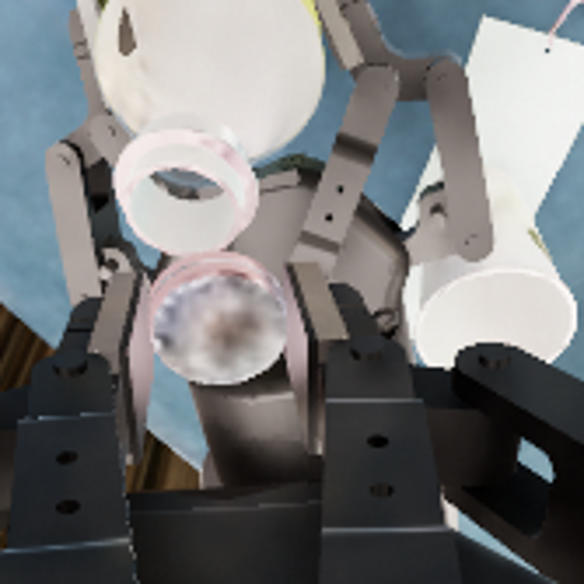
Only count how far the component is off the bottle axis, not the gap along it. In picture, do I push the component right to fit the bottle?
No

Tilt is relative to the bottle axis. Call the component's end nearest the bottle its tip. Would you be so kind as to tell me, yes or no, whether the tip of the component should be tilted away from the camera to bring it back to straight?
No

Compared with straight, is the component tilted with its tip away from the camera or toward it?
It's tilted with its tip away from the camera.

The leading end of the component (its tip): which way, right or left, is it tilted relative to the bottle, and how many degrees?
Left, 7°

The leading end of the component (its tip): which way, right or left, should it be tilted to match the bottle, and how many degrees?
Right, 7°

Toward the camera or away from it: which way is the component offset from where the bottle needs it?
Away

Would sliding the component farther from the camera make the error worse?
Yes

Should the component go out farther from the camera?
No
